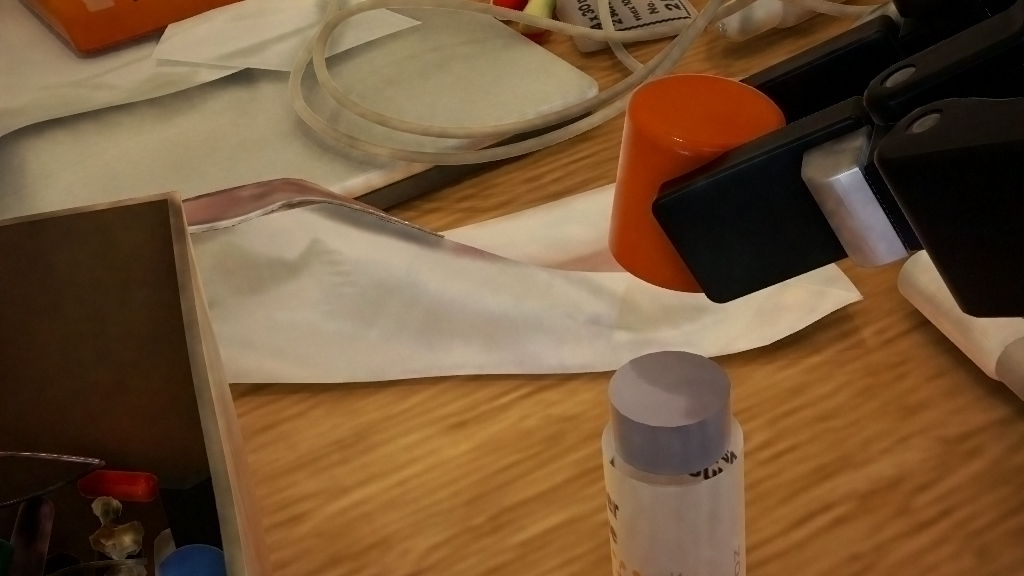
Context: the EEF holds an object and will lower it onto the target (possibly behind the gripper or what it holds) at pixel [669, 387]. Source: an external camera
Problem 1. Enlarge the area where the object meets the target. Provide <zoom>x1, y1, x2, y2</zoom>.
<zoom>470, 10, 910, 450</zoom>
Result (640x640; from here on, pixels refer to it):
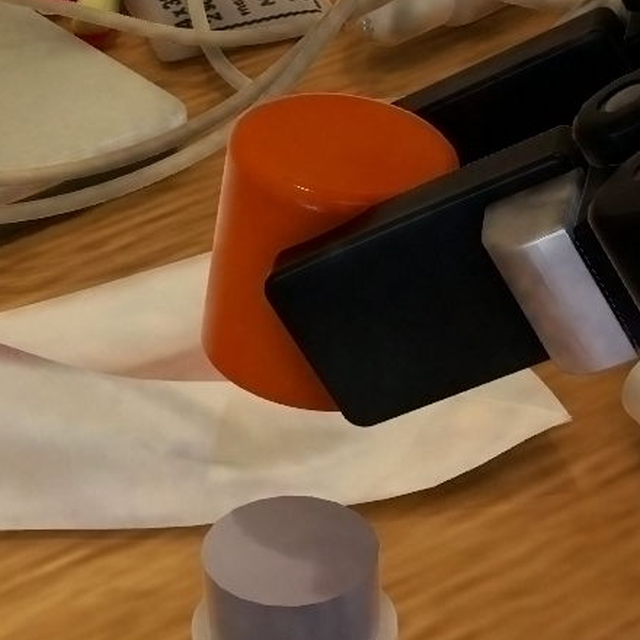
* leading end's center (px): (310, 347)
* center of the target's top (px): (289, 548)
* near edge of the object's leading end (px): (314, 412)
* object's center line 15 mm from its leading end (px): (329, 240)
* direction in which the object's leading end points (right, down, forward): [-0.08, 0.81, 0.59]
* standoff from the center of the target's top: 20.1 mm
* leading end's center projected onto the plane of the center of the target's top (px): (316, 483)
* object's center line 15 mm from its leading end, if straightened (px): (306, 238)
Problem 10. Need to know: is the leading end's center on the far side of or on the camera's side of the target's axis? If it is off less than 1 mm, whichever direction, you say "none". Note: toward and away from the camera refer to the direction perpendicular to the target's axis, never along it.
far side
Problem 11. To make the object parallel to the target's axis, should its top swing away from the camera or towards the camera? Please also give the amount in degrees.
1.2° away
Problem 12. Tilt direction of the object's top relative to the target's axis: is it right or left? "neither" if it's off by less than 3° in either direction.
right
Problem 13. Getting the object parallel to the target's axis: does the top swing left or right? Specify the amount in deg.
10.3° left
